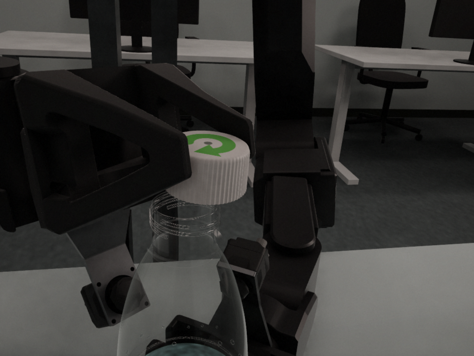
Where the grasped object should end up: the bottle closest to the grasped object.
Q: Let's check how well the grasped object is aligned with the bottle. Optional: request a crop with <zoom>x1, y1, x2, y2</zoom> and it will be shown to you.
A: <zoom>120, 120, 290, 290</zoom>
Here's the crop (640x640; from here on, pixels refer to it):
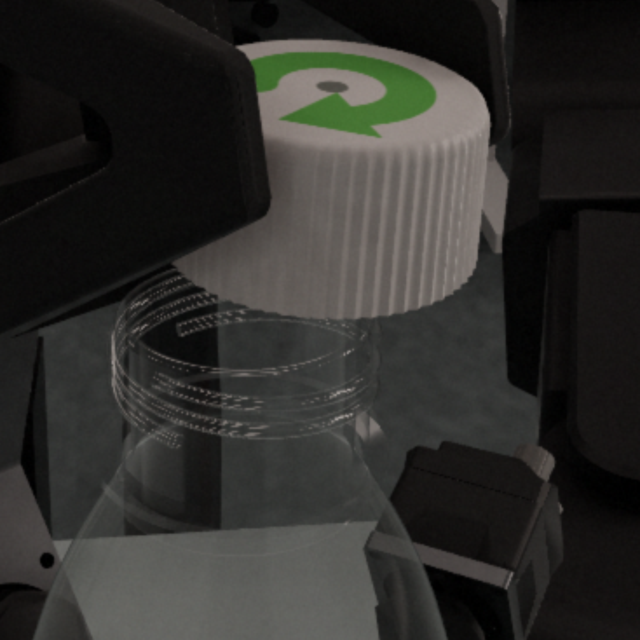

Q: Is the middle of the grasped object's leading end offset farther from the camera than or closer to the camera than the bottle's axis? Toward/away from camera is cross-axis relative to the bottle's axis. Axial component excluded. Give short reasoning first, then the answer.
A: Leading end at [321, 244], bottle at [245, 311]
Gap along the axis ≈ 10.2 mm
Pushed straight on, it lands at [318, 333]
Its miss has a component of 20.3 px closer to the camera
Scale that way ≈ 4.44 px/mm
Offset = 20.3 / 4.44 = 4.6 mm
So: Closer

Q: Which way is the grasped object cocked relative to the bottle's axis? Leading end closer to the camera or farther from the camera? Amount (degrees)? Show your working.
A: Leading end at [321, 244]
10 mm back along its center line: [328, 153]
If it were straight, that would be at [325, 152]
The difference has a component of 0.8 px closer to the camera
At about 3.73 px/mm, that's 0.8 / 3.73 = 0.2 mm
Its top leans asin(0.2 / 10) = 1° that way, so its leading end points farther from the camera
So: Farther, 1°

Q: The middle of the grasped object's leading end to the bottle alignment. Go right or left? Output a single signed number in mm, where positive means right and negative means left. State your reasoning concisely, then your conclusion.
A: Leading end at [321, 244], bottle at [245, 311]
Gap along the axis ≈ 10.2 mm
Pushed straight on, it lands at [318, 333]
Its miss has a component of 73.4 px right
Scale that way ≈ 9.57 px/mm
Offset = 73.4 / 9.57 = 7.7 mm
So: -7.7

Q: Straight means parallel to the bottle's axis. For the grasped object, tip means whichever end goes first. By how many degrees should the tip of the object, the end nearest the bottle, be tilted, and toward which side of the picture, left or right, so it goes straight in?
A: 2° to the right

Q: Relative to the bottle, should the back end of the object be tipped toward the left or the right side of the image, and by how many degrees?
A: Toward the left side, 2 degrees
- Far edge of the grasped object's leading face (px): [320, 181]
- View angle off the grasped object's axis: 64°
